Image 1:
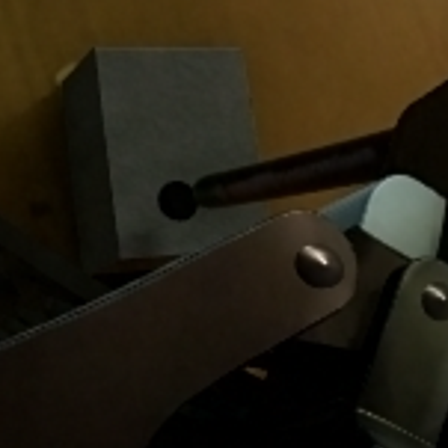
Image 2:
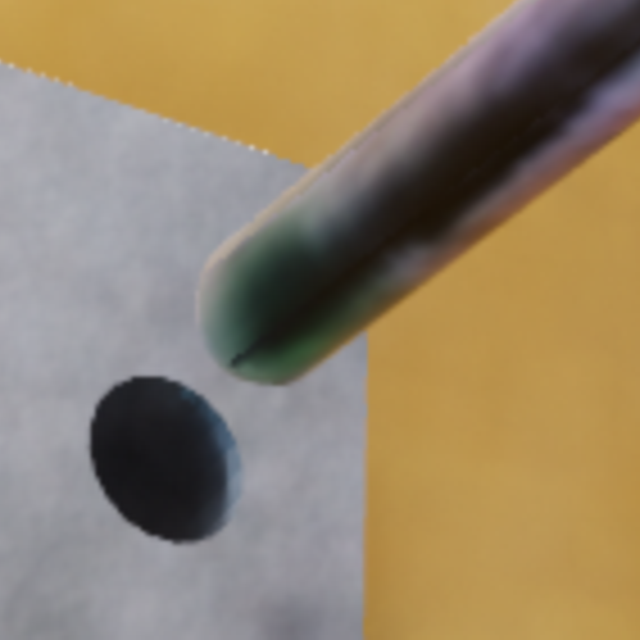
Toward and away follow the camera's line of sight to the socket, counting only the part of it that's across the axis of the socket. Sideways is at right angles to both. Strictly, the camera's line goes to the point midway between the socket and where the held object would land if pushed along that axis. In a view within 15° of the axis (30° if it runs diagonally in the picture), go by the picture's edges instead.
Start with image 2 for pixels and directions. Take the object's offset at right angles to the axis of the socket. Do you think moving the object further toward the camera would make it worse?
No

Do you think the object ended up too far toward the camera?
No

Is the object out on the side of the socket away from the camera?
Yes

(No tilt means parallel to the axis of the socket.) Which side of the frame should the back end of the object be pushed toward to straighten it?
Left

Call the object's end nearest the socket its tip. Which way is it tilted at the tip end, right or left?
left
